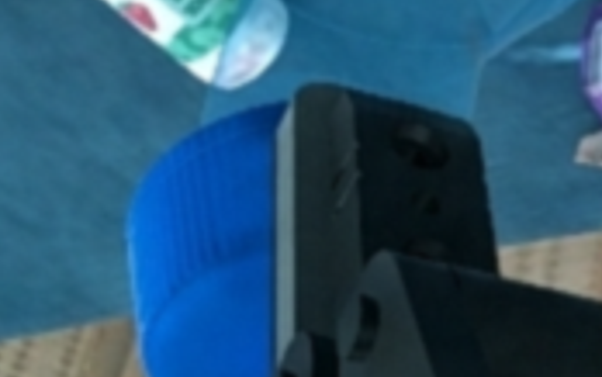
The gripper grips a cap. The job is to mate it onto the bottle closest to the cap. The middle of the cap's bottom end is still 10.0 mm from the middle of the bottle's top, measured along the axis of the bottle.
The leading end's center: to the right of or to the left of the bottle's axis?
left
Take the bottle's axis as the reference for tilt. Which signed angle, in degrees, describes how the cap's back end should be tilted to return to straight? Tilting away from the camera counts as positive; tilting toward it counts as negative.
+15°
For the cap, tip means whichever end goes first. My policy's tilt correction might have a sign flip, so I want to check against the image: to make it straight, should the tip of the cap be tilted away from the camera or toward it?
The tip should be tilted toward the camera.
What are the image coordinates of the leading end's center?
[290, 214]
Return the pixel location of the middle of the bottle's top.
[327, 151]
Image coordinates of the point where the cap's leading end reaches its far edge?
[277, 313]
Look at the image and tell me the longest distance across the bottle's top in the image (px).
262 px
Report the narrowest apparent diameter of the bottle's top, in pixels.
135 px
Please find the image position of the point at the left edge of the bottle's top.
[199, 116]
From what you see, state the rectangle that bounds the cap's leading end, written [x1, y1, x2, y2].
[127, 97, 449, 314]
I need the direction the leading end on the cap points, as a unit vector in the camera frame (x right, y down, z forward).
[-0.17, -0.71, 0.68]
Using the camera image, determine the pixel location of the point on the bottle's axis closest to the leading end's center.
[309, 217]
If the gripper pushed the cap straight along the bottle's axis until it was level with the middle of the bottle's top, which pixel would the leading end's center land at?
[309, 148]
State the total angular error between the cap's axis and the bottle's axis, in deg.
25°
